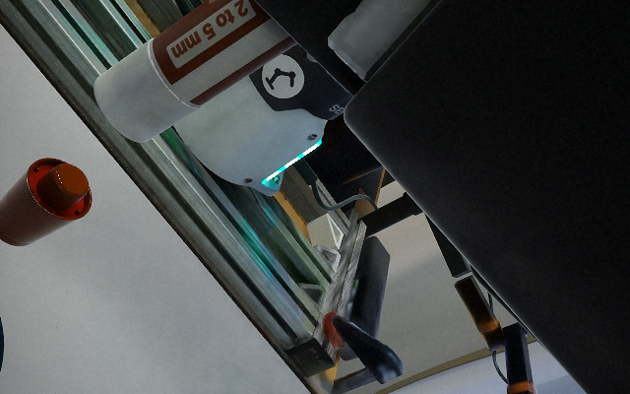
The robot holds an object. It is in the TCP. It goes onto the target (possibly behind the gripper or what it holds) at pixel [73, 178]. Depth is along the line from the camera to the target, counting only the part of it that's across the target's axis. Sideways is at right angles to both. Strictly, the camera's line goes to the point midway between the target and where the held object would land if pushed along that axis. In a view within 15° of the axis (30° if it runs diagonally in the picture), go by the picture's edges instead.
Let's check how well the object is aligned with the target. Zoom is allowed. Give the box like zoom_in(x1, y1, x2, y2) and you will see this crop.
zoom_in(0, 20, 370, 390)
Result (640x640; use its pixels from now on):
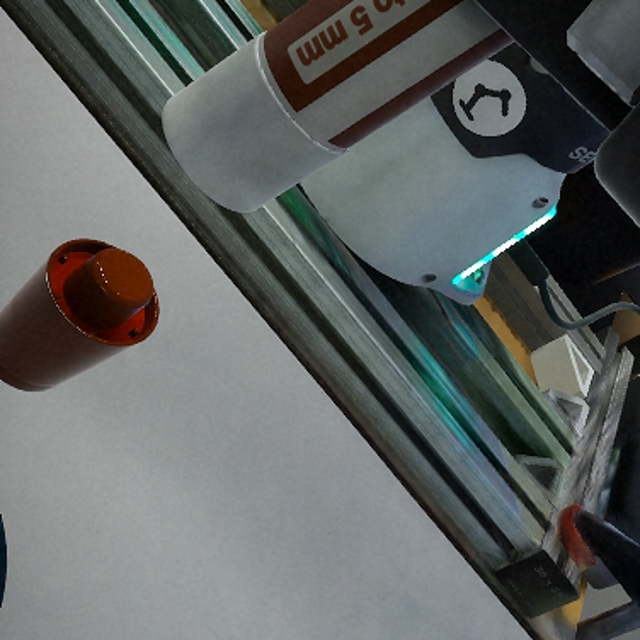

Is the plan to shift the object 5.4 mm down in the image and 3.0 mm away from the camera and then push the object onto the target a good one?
No. Tilt the object's rear end 4° up in the image and 6° towards the camera, pivoting on its leading end. Then make that move, and guide it straight on.
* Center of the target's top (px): [127, 275]
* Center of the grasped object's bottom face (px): [214, 155]
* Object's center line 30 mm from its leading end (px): [388, 37]
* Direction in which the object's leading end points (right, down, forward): [-0.84, 0.45, 0.30]
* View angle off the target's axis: 47°
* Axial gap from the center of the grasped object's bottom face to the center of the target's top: 29.0 mm
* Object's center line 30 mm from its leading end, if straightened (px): [371, 27]
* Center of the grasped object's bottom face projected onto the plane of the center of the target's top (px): [89, 256]
